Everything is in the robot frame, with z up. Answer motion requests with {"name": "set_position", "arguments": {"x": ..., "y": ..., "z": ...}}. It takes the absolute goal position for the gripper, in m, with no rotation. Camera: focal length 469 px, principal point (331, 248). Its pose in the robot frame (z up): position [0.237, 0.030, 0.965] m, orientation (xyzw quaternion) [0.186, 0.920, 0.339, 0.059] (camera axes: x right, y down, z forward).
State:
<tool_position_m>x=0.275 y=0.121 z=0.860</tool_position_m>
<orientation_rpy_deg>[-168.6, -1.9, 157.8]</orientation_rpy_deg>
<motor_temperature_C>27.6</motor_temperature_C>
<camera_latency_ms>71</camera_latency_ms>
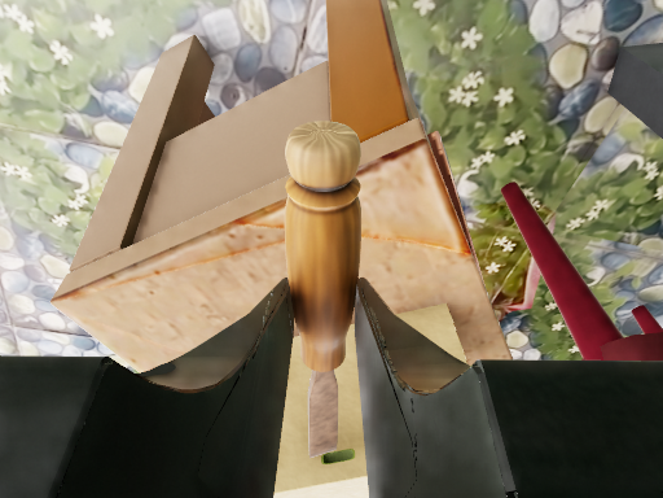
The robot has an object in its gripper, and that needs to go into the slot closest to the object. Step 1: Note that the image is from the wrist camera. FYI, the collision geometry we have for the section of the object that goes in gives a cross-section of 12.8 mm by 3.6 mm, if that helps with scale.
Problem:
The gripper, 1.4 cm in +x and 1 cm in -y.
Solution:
{"name": "set_position", "arguments": {"x": 0.289, "y": 0.111, "z": 0.860}}

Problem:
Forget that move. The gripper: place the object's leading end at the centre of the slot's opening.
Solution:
{"name": "set_position", "arguments": {"x": 0.270, "y": 0.126, "z": 0.860}}
